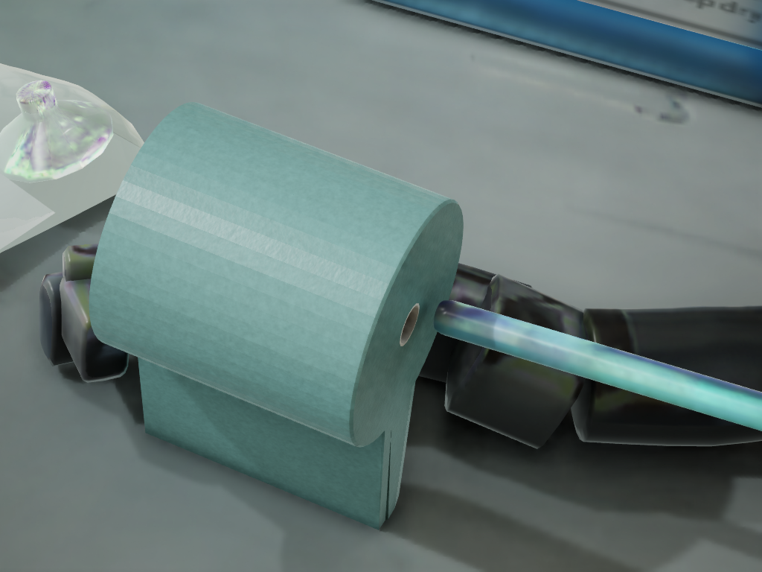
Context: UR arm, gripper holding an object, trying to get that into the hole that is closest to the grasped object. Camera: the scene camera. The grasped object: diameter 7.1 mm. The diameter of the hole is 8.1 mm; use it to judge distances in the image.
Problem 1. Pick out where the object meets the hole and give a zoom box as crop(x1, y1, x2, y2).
crop(370, 210, 630, 470)
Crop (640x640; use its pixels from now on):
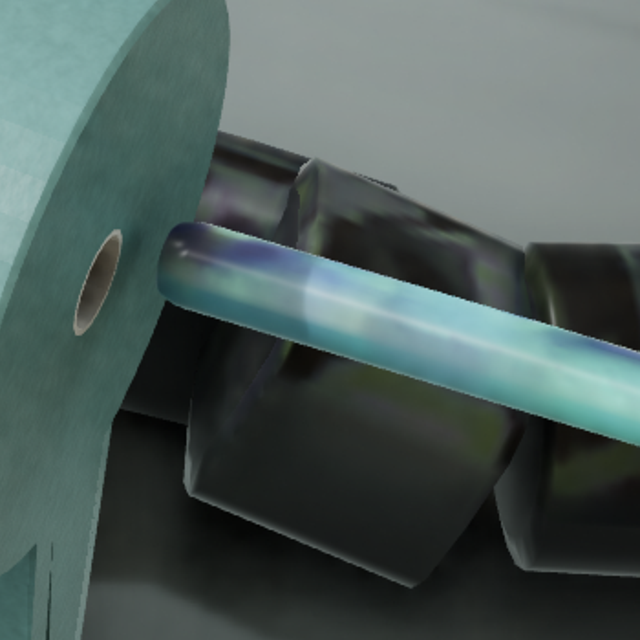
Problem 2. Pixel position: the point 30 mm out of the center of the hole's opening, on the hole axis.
(441, 418)
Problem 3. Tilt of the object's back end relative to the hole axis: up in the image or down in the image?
Up
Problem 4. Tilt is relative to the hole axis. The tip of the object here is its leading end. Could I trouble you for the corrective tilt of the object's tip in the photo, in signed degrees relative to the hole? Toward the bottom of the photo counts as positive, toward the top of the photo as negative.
-4°
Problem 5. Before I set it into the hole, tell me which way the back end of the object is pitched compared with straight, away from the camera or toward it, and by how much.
Toward the camera by 4°
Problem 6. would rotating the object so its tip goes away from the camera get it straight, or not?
no
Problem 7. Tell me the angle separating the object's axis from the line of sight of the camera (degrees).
73°
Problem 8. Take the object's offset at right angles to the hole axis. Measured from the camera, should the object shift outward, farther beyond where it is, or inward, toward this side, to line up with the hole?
Inward
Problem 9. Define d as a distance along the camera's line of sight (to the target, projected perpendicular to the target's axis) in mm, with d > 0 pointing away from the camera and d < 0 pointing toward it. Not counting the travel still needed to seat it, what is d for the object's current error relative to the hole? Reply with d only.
6.9
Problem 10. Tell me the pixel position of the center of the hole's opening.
(97, 282)
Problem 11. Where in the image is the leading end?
(167, 257)
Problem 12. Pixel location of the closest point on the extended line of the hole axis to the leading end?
(132, 296)
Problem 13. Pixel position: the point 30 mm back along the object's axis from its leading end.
(512, 361)
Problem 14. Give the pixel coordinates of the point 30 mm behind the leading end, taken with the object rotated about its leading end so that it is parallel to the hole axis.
(508, 391)
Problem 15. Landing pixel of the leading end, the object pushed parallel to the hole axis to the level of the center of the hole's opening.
(133, 244)
